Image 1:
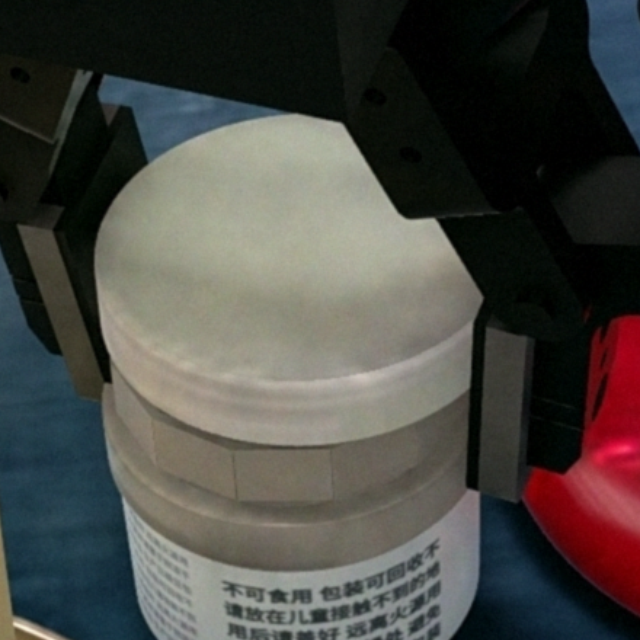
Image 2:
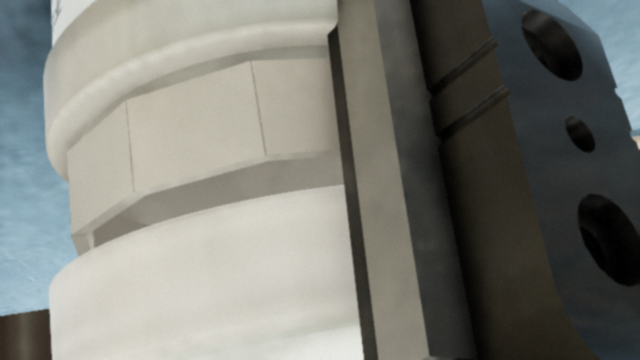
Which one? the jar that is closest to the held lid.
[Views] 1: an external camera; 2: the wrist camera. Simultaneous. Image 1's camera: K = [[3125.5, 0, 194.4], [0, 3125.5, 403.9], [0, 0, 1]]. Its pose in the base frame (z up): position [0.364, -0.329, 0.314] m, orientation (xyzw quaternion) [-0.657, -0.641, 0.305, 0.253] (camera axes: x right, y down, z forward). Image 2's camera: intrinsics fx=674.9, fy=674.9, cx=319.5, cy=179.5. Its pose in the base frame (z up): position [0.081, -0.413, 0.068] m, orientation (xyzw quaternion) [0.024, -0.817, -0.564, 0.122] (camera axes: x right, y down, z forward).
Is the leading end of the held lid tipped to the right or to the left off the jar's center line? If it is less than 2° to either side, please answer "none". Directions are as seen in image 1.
none
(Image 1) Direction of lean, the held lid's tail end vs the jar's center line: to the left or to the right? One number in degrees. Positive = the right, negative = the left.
1
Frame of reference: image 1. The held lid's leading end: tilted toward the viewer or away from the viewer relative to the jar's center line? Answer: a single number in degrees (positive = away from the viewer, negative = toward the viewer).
0
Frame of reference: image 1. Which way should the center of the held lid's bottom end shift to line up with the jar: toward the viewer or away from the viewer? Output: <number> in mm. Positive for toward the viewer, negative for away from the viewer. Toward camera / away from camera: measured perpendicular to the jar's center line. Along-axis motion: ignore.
0.6
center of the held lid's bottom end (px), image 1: (306, 304)
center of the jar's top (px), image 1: (289, 326)
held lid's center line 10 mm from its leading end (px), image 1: (303, 244)
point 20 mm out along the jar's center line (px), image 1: (280, 206)
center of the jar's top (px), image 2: (286, 232)
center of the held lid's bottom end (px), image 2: (293, 262)
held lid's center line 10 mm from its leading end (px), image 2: (308, 350)
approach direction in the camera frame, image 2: [-0.17, -0.93, 0.33]
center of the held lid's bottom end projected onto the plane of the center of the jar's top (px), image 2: (289, 237)
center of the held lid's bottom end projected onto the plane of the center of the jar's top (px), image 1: (307, 322)
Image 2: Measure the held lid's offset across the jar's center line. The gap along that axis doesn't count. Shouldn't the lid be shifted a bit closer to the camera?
Yes
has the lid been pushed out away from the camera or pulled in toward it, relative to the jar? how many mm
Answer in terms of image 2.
pushed out away from the camera, 2.4 mm
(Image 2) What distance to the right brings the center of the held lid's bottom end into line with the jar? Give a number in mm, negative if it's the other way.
-0.3
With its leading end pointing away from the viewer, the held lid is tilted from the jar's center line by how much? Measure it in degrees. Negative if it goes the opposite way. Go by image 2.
-1
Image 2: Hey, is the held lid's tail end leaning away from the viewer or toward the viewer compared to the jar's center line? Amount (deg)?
1° away
